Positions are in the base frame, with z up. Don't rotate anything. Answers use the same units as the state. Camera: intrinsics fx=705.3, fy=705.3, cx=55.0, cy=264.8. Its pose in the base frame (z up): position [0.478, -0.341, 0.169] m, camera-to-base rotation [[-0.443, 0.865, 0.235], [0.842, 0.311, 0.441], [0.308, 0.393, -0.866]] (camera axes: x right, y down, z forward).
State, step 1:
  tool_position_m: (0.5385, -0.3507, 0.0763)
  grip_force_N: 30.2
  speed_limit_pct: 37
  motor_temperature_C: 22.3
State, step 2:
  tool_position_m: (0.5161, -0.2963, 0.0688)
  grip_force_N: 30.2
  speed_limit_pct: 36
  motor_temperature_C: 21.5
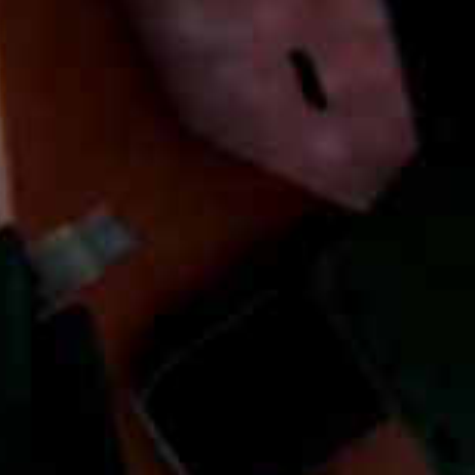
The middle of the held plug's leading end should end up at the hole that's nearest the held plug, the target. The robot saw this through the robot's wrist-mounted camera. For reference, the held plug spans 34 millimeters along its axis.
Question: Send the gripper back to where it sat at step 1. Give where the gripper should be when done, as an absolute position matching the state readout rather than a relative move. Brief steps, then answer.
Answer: Now at (0.5161, -0.2963, 0.0688)
Move by (0.0224, -0.0544, 0.0075)
x: 0.5161 + 0.0224 = 0.5385
y: -0.2963 - 0.0544 = -0.3507
z: 0.0688 + 0.0075 = 0.0763
So: (0.5385, -0.3507, 0.0763)
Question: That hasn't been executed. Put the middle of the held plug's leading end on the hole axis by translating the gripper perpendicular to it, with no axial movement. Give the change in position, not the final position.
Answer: (0.0004, 0.0006, -0.0048)
